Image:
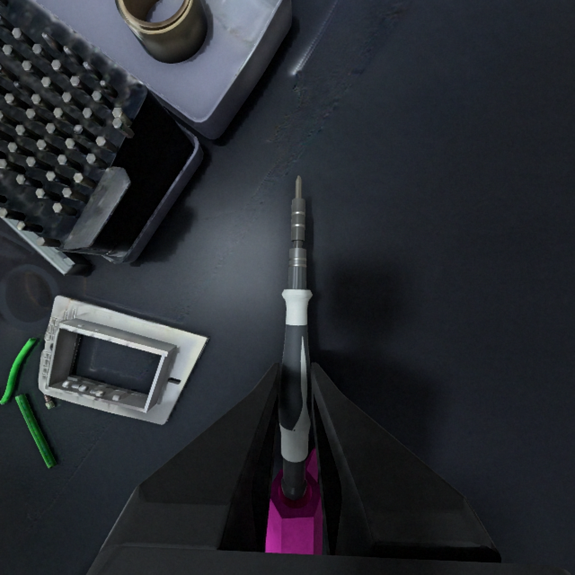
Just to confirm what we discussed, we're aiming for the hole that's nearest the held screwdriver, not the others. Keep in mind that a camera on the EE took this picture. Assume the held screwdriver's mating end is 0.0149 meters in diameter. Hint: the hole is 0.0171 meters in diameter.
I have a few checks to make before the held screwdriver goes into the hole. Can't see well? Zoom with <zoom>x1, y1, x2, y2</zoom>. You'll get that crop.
<zoom>220, 390, 370, 540</zoom>
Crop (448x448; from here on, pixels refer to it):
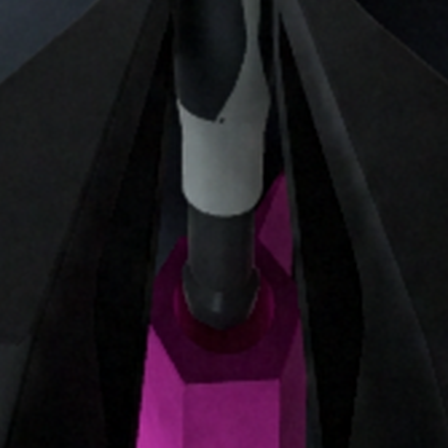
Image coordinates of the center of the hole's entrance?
(223, 300)
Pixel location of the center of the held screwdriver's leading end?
(220, 295)
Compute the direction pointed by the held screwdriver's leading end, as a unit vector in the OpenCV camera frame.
[-0.02, 1.00, -0.03]
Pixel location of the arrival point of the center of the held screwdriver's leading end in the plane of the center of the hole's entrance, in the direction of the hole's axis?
(220, 298)
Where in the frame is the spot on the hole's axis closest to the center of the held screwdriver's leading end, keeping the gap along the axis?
(223, 296)
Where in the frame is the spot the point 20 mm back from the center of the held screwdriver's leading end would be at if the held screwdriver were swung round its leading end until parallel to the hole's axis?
(222, 182)
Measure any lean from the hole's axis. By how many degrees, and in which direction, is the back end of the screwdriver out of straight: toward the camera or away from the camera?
4.1°, away from the camera
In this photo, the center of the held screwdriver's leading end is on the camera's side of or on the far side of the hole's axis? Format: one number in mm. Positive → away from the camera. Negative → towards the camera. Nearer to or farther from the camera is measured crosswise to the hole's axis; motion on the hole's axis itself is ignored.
0.2
